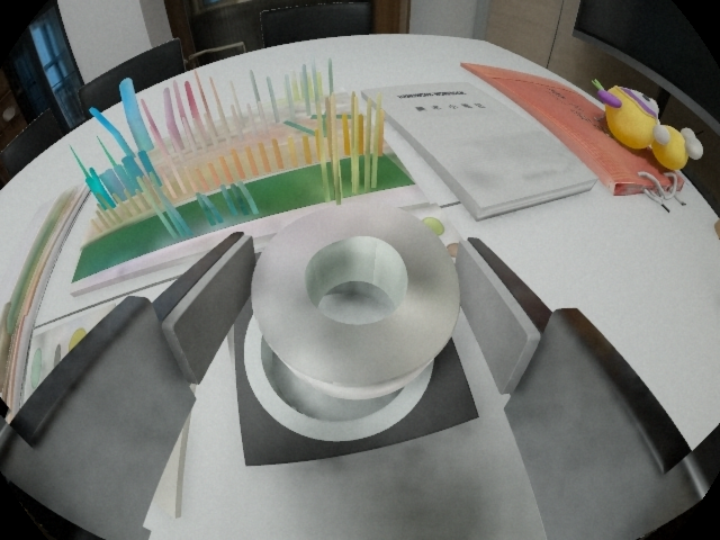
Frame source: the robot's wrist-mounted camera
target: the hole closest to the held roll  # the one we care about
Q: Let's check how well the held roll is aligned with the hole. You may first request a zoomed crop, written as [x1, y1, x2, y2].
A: [220, 200, 530, 510]
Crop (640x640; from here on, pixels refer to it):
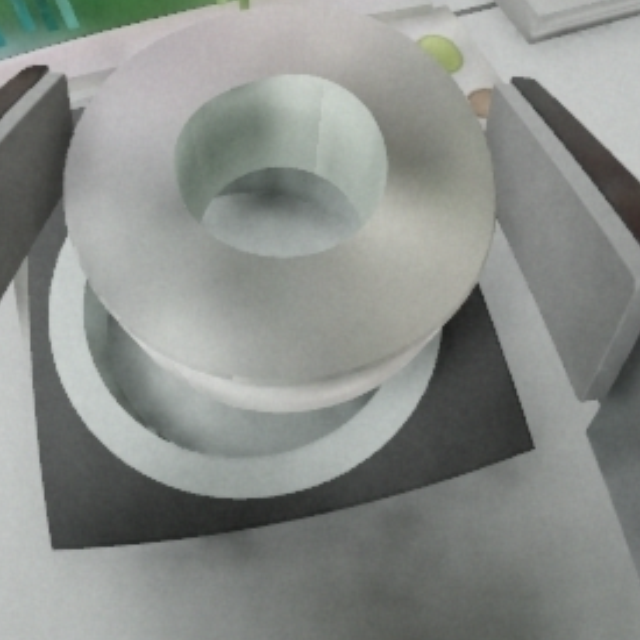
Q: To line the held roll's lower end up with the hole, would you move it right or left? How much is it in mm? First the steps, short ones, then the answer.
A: Leading end at (281, 238), hole at (241, 293)
Gap along the axis ≈ 11.8 mm
Pushed straight in, it lands at (283, 262)
Its miss has a component of 46.4 px right
Scale that way ≈ 4.88 px/mm
Offset = 46.4 / 4.88 = 9.5 mm
Final answer: left, 9.5 mm
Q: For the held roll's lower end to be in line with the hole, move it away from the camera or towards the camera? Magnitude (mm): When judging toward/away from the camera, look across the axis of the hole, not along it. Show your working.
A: Leading end at (281, 238), hole at (241, 293)
Gap along the axis ≈ 11.8 mm
Pushed straight in, it lands at (283, 262)
Its miss has a component of 25.0 px away from the camera
Scale that way ≈ 4.52 px/mm
Offset = 25.0 / 4.52 = 5.5 mm
Final answer: towards, 5.5 mm
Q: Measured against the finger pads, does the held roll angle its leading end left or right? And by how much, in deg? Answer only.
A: 0 degrees
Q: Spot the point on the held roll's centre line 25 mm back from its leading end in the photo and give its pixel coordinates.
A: (282, 171)
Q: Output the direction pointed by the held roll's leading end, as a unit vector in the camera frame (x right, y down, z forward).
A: [-0.01, 0.55, 0.84]
